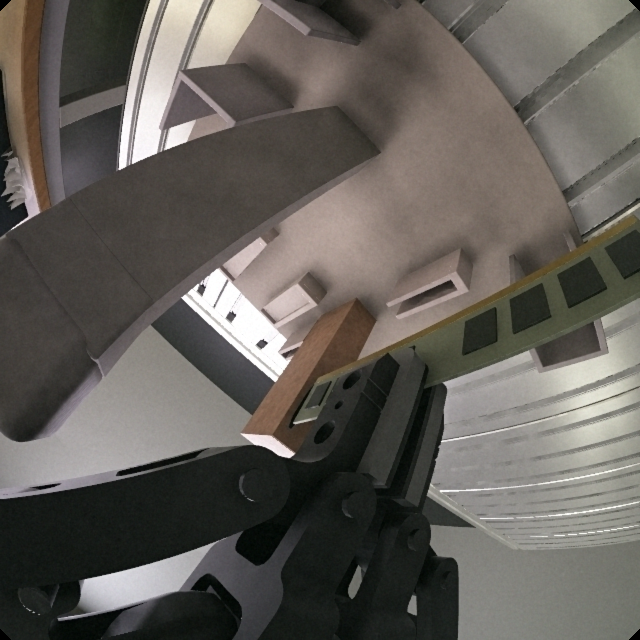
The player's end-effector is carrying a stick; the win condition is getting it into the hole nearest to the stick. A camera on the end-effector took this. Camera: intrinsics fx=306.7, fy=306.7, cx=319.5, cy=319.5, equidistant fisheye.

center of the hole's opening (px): (303, 405)
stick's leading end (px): (306, 400)
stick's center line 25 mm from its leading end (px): (343, 387)
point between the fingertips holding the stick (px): (397, 393)
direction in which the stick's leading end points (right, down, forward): [-0.57, 0.39, 0.72]
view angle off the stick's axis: 35 degrees
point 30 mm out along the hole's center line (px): (346, 399)
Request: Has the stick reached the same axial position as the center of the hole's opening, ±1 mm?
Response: no
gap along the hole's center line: 8 mm
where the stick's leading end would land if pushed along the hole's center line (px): (296, 401)
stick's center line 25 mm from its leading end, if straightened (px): (344, 394)
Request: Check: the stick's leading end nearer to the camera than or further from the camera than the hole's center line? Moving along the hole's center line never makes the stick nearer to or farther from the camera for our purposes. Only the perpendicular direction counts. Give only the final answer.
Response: nearer
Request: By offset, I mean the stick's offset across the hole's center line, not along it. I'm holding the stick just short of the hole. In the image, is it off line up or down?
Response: up
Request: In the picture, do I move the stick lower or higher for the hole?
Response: Move it lower in the picture.
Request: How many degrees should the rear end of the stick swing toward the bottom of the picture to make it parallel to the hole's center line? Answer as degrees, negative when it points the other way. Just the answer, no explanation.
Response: 6
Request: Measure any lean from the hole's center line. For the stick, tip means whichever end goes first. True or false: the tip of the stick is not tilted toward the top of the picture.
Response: True
